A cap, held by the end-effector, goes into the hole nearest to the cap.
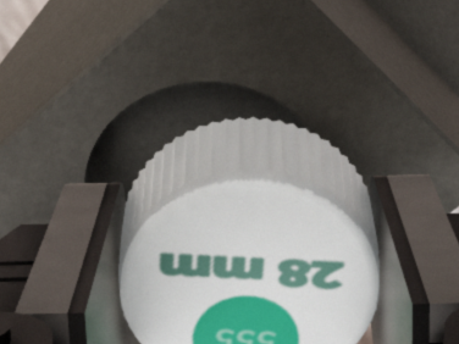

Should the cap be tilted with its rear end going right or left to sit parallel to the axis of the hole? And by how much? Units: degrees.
1° right

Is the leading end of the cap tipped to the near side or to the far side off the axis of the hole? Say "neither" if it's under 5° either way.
neither

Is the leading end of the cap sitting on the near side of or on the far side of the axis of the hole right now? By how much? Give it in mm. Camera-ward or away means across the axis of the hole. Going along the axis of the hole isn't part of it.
2.9 mm to the near side
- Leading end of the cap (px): (248, 226)
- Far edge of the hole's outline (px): (209, 292)
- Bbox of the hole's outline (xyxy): [84, 81, 327, 291]
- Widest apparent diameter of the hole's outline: 244 px
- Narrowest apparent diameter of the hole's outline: 209 px
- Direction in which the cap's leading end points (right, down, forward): [-0.01, -0.43, 0.90]
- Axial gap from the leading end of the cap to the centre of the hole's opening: 13.4 mm
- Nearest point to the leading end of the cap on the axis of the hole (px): (206, 247)
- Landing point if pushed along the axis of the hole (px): (245, 171)
